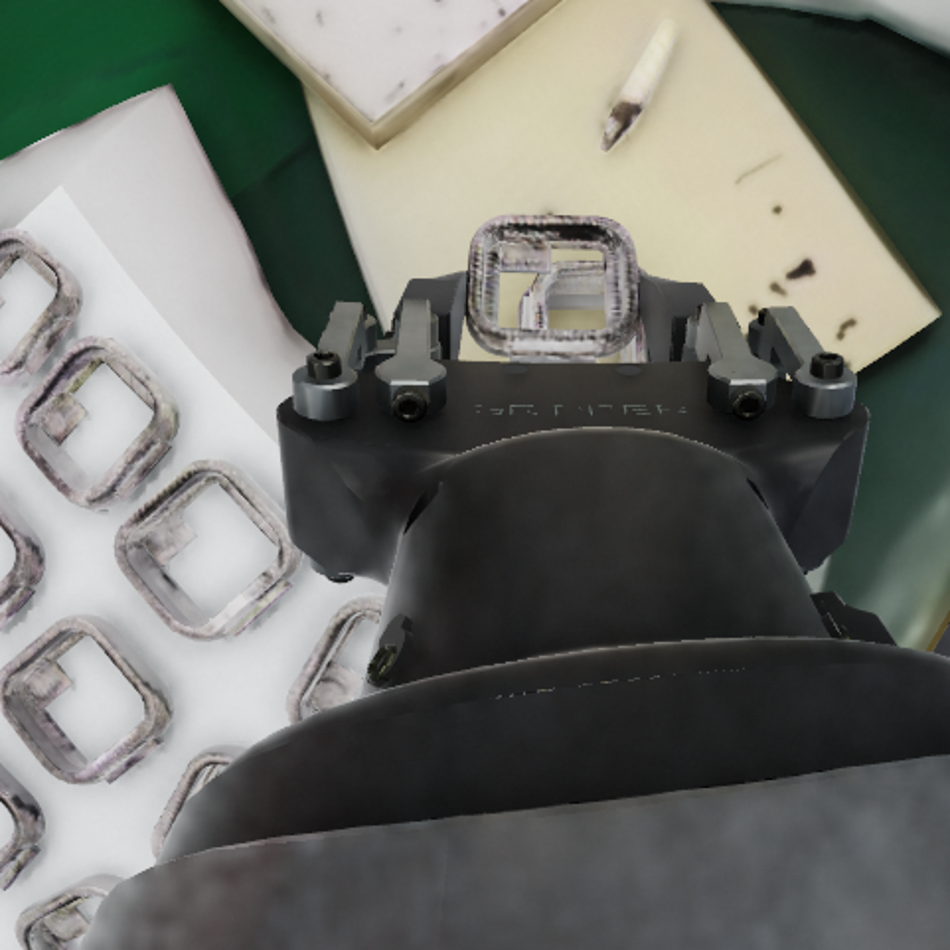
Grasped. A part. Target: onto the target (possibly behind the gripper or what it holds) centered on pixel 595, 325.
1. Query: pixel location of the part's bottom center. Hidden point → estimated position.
(552,292)

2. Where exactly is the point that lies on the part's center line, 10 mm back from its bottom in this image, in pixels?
(553,277)

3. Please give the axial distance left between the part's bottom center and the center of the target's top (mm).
26.6 mm

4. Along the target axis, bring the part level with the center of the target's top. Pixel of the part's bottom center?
(546,321)

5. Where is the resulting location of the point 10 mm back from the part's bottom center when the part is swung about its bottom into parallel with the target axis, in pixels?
(554,280)

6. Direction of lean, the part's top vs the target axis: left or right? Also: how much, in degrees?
left, 2°

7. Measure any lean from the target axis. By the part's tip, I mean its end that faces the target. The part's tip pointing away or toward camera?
toward
